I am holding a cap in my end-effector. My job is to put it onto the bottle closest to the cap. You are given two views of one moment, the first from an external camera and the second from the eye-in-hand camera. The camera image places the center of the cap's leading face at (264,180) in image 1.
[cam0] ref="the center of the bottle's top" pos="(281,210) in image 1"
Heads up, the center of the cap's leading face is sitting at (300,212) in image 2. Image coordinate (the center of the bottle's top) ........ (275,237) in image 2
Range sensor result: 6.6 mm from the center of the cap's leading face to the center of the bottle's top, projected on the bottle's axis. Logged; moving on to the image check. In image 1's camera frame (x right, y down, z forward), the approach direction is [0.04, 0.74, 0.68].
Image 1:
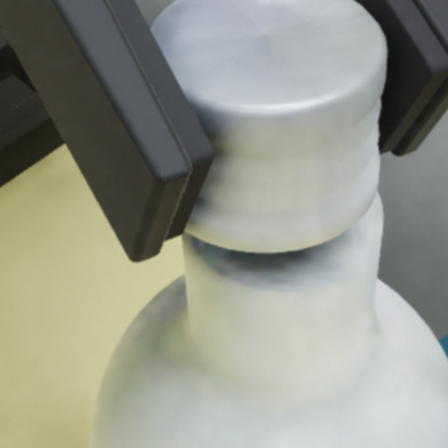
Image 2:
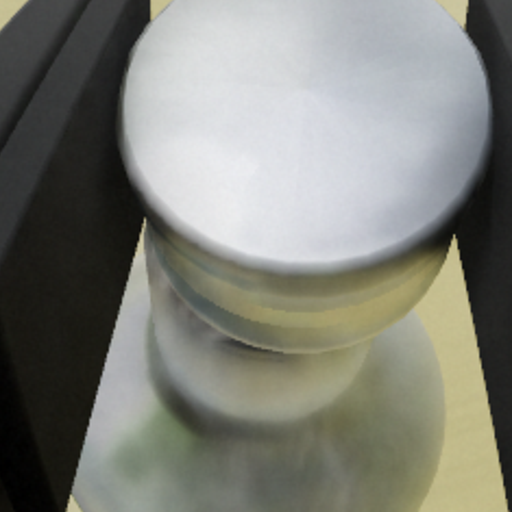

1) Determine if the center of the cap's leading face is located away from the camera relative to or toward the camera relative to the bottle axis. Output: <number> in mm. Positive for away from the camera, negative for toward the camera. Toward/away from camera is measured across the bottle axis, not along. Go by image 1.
-0.4
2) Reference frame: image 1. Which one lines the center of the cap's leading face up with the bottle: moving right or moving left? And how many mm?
right, 2.1 mm
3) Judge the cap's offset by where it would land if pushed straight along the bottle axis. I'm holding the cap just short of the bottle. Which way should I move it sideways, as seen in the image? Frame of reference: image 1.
Right.
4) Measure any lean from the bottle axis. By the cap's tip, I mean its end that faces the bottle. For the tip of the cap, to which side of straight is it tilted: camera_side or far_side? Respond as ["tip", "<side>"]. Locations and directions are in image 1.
["tip", "camera_side"]
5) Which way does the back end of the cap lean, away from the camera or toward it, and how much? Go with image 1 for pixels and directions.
Away from the camera, 8 degrees.
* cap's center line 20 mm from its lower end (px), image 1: (263,50)
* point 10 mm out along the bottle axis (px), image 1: (281,159)
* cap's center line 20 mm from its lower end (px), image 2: (306,106)
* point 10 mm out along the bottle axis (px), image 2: (282,186)
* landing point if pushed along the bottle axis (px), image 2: (294,245)
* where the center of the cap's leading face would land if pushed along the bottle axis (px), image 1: (265,212)
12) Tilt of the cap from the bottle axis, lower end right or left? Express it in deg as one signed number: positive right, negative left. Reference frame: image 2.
3
